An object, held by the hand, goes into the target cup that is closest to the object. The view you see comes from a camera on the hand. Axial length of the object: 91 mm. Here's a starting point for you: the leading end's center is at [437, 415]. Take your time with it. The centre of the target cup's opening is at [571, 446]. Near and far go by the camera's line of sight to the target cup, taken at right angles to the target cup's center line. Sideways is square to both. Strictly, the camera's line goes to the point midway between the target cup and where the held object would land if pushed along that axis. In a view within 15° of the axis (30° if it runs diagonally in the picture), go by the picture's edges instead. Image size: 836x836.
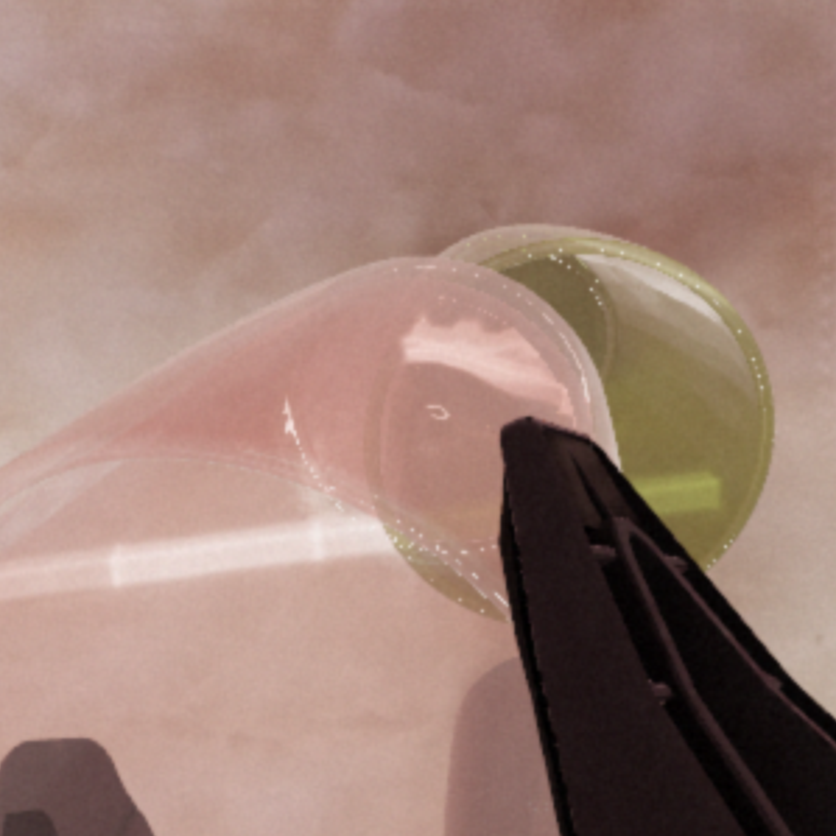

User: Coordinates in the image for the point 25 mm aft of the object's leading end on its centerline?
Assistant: [400, 483]

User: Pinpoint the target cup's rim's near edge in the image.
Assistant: [499, 270]

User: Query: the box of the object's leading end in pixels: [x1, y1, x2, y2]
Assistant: [280, 254, 608, 558]

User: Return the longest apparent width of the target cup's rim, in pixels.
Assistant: 392

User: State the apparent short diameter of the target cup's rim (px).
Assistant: 359

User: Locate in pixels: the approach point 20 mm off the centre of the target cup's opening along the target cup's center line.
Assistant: [593, 483]

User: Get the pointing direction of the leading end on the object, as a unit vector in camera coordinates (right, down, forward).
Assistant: [0.27, -0.40, 0.88]

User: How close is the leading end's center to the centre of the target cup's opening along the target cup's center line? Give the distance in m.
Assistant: 0.0162 m

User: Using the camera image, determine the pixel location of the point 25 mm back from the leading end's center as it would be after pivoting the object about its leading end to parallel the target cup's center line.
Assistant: [449, 465]

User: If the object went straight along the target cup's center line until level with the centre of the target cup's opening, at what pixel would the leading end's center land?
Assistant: [431, 389]

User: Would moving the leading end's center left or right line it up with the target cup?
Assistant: right

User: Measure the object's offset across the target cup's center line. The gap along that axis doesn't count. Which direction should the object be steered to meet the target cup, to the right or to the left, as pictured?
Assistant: It should be steered to the right.

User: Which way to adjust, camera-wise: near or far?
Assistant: Far.

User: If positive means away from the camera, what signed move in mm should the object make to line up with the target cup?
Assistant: +22.4 mm

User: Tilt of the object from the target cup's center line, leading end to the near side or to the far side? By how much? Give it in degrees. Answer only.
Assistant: 1° to the near side

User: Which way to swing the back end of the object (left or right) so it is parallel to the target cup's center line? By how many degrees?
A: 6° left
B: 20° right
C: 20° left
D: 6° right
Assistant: B

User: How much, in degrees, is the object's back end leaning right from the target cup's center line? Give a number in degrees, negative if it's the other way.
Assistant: -20

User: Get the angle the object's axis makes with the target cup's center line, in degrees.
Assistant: 20
